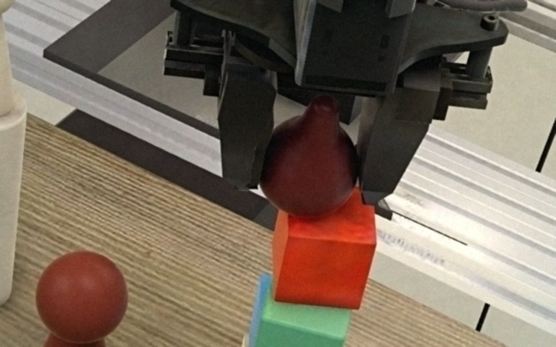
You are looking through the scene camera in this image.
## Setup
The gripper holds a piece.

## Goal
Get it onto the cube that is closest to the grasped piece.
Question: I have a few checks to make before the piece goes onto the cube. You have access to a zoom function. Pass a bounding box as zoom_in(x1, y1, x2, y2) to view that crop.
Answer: zoom_in(130, 47, 430, 347)
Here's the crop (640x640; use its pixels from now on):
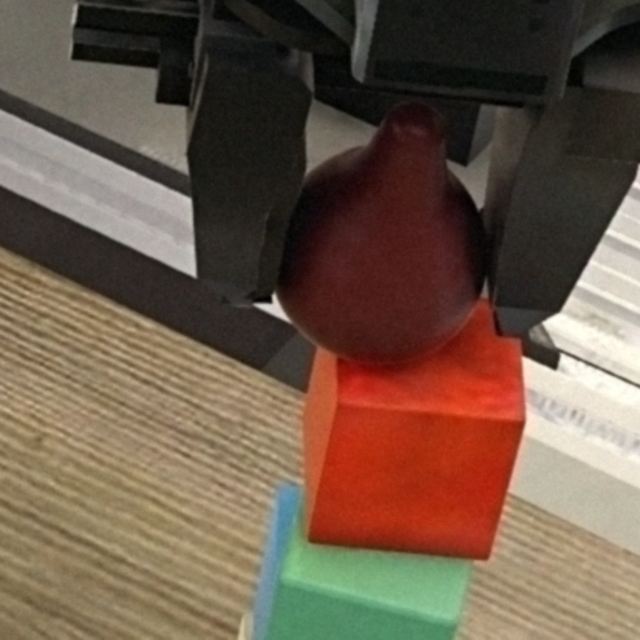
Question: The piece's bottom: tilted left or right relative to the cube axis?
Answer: left
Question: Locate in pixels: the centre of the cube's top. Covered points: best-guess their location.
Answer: [428, 346]
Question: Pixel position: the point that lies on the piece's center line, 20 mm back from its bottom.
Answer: [391, 208]
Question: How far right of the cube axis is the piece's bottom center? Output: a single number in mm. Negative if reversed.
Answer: -11
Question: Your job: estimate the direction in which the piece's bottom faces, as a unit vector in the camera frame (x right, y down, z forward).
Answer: [-0.17, 0.64, 0.75]
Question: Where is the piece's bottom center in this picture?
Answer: [367, 293]
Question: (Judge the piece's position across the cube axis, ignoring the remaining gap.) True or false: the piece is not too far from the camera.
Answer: False
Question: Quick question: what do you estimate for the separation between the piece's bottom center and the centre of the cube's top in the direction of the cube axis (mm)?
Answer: 5
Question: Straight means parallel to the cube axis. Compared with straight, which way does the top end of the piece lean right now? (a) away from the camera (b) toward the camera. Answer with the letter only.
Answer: b
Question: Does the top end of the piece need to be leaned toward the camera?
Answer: No
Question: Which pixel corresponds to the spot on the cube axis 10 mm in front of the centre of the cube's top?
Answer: [440, 296]
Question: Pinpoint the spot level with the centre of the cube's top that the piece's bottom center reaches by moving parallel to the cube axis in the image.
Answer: [362, 316]
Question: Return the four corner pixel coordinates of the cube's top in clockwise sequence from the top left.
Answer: [331, 274], [519, 298], [529, 422], [332, 398]
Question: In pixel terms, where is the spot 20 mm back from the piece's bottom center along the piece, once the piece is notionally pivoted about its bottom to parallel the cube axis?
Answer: [390, 190]
